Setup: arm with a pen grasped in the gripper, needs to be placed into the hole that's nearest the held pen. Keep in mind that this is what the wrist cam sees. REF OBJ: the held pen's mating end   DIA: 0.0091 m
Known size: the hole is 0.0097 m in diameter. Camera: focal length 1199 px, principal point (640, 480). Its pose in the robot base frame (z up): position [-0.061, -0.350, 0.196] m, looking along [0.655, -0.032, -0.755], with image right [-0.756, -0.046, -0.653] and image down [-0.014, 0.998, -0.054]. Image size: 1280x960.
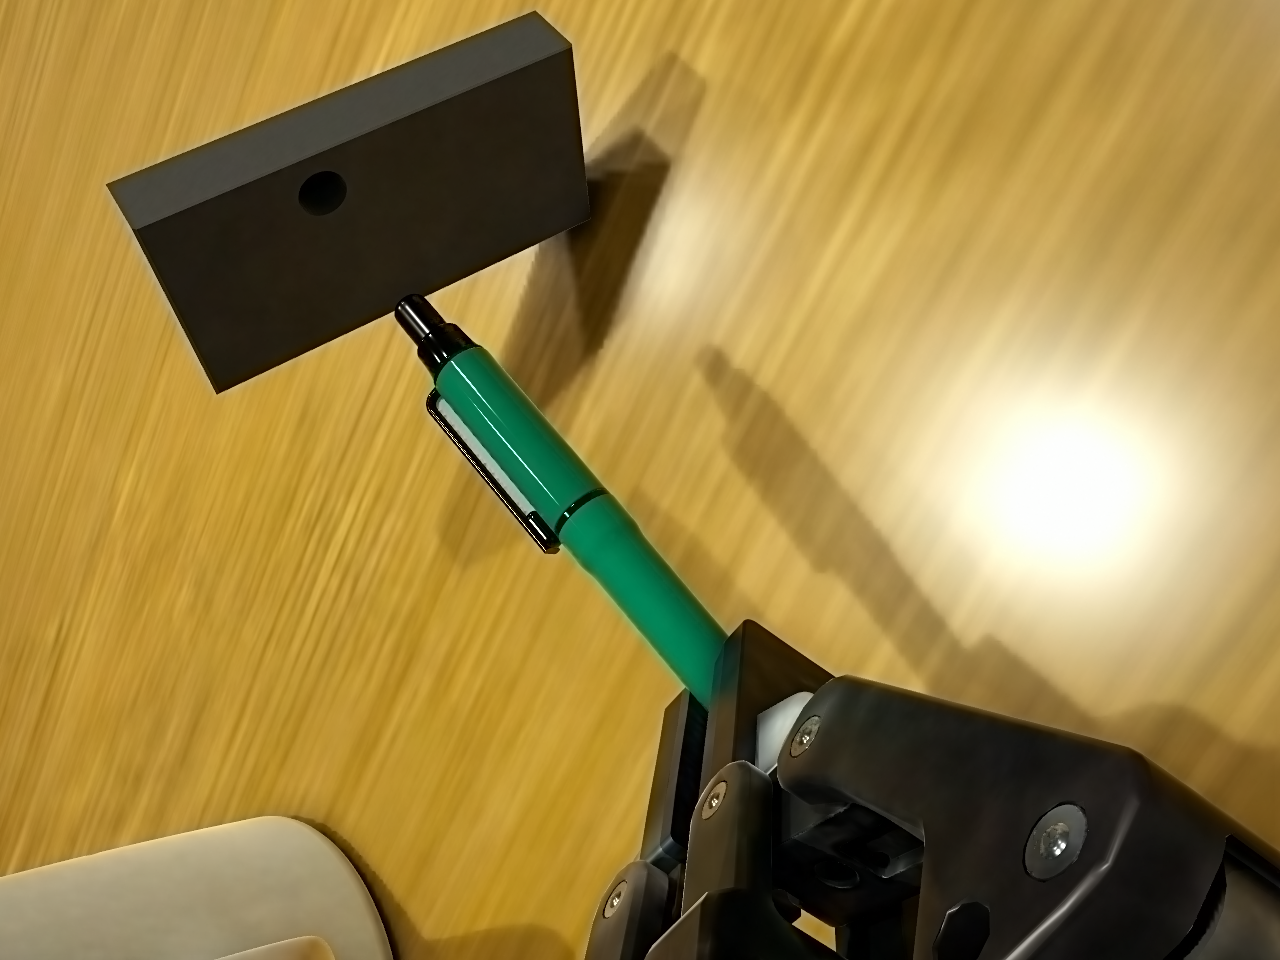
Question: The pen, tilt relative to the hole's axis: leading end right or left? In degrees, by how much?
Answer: Left, 3°
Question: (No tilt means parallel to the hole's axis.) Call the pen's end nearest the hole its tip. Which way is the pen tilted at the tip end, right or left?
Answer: Left
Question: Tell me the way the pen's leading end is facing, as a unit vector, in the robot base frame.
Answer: [0.71, -0.68, 0.17]
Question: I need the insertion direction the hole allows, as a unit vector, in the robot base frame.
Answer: [0.76, -0.65, 0.00]
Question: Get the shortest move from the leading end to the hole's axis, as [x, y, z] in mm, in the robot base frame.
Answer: [-2.1, -2.5, 5.1]
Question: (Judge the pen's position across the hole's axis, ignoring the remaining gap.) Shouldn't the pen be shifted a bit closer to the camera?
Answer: Yes
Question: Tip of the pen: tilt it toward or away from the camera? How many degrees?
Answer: Away, 10°
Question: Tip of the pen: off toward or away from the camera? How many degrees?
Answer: Toward, 10°
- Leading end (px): (406, 303)
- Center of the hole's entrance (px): (322, 193)
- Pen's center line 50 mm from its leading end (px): (569, 498)
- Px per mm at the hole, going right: 5.3
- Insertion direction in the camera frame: [-0.54, -0.66, 0.52]
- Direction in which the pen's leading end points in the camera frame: [-0.62, -0.70, 0.36]
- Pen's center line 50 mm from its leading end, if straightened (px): (544, 486)
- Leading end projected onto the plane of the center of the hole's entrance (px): (338, 214)
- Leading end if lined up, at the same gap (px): (391, 284)
